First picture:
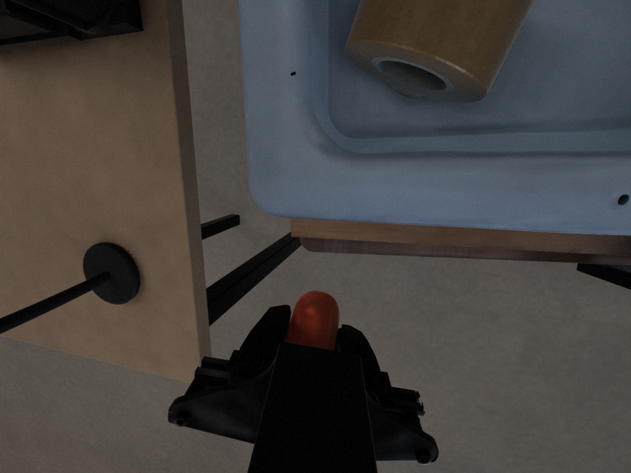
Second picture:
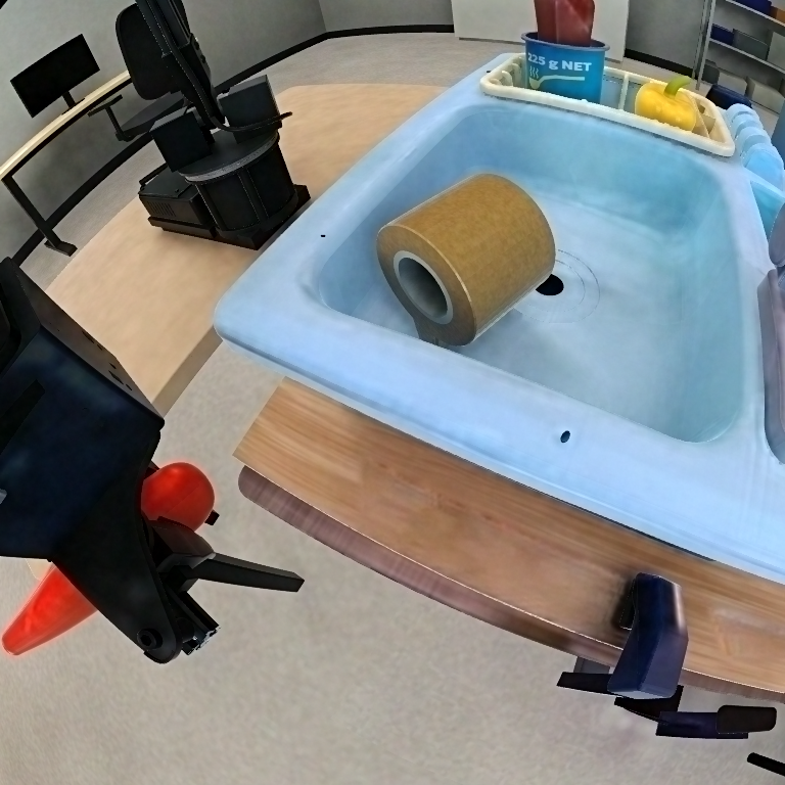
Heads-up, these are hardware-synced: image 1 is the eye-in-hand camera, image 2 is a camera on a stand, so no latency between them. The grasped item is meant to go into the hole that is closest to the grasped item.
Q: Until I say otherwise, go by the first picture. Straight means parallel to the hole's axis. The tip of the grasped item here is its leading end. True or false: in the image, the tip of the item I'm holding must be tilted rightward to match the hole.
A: True
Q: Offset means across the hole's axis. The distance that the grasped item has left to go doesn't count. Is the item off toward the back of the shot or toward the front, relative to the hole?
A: Toward the back
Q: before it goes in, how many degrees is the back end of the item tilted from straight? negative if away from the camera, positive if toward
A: +22°
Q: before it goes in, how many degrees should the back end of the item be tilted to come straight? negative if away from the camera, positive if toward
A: -22°
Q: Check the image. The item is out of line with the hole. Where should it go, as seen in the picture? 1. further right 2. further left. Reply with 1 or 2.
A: 1
